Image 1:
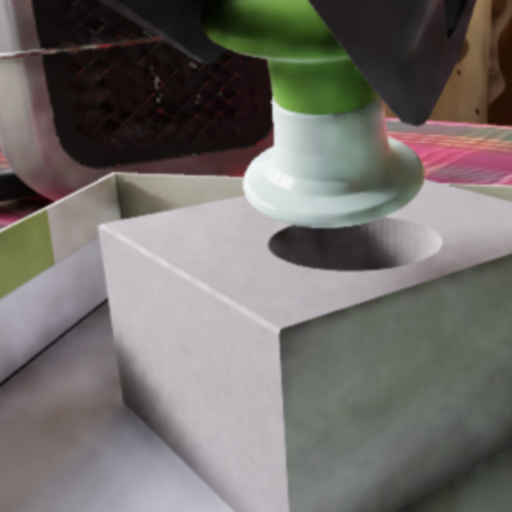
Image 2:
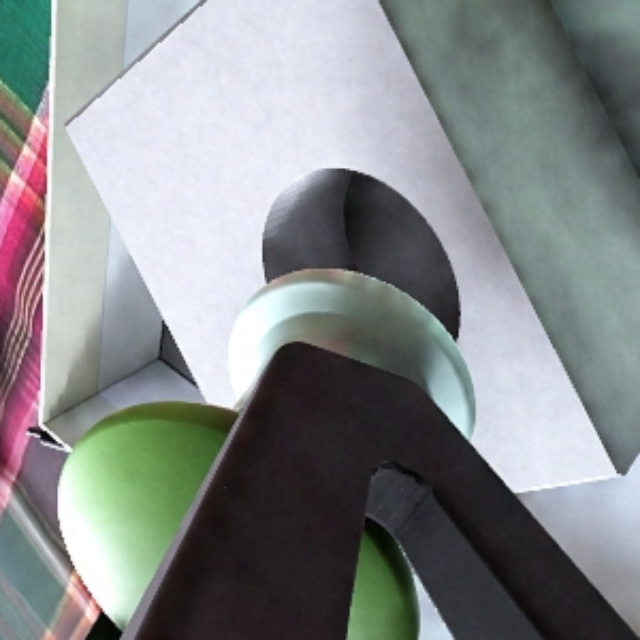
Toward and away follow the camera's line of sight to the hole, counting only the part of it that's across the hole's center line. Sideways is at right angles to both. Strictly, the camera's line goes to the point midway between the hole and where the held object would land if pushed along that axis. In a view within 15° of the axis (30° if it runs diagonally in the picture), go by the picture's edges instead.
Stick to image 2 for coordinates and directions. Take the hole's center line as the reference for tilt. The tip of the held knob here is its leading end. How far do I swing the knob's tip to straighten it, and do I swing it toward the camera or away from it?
8°, toward the camera

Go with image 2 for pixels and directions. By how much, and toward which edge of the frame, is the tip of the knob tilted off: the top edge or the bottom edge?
13° toward the top edge

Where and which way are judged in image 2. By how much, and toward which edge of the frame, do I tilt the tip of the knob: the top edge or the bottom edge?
13° toward the bottom edge

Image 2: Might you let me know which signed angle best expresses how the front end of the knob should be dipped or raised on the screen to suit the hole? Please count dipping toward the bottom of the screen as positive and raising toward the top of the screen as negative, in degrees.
+13°

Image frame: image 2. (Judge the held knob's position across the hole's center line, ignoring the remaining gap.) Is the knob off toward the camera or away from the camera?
toward the camera

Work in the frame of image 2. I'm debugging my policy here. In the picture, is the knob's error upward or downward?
Downward

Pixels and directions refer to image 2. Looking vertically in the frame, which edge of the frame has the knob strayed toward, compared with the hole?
The bottom edge
